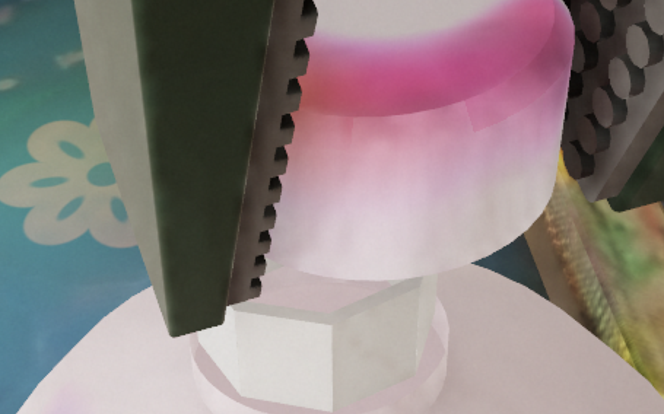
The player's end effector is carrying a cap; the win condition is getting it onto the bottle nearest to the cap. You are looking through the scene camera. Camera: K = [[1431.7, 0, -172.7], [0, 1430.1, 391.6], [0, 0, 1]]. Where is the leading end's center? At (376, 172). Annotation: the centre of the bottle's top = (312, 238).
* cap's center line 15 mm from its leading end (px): (379, 28)
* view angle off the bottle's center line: 46°
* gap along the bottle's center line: 10.6 mm
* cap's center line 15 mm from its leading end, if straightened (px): (378, 27)
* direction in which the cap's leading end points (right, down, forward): [0.26, 0.65, 0.72]

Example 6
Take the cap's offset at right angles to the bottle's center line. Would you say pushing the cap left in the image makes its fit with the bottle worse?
No

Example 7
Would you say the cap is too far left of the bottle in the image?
No

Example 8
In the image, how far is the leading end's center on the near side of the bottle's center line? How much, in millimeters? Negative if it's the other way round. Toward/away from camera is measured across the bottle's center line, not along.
+3.1

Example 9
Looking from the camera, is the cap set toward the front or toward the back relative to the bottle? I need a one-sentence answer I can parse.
It is set toward the front.
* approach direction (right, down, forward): [0.26, 0.65, 0.72]

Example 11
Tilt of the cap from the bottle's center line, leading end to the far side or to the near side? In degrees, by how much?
0°
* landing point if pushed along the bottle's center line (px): (374, 259)
